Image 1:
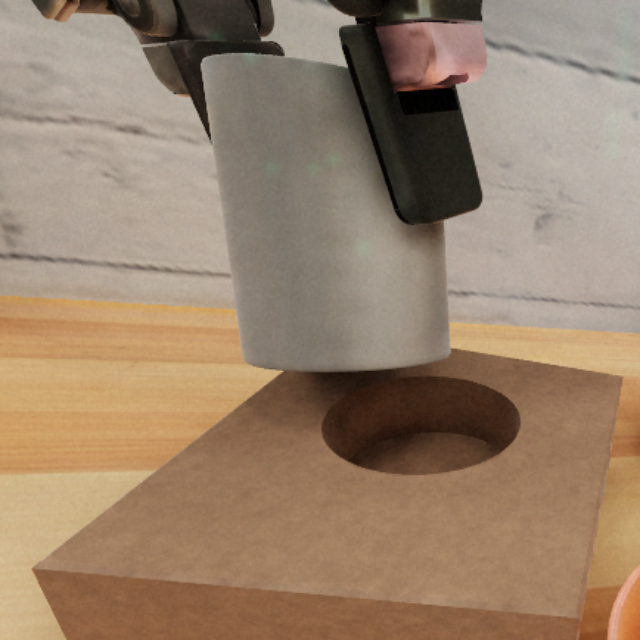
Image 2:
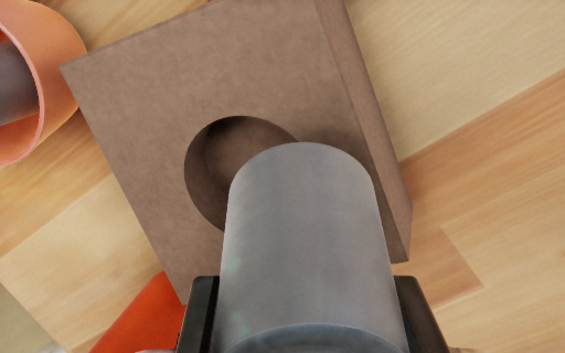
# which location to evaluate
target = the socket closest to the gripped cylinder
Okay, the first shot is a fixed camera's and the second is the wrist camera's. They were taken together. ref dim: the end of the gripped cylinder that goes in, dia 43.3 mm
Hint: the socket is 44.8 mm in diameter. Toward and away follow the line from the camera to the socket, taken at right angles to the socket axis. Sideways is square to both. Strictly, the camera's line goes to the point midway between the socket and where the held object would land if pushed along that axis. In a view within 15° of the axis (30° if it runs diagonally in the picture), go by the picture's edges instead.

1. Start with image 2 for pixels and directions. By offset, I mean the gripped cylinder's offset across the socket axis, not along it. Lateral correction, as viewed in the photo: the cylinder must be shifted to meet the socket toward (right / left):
Left

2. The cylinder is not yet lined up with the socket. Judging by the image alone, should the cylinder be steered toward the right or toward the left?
Toward the left

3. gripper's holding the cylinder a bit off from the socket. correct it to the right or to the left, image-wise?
to the left

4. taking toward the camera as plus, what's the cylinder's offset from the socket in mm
+10.3 mm

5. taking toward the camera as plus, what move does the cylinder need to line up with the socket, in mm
-10.3 mm

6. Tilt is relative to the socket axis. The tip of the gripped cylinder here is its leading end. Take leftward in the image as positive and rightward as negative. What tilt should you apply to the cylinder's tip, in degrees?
-18°

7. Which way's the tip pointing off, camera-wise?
Toward the camera.

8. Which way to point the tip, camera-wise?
Away from the camera.

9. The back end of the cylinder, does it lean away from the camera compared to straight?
Yes
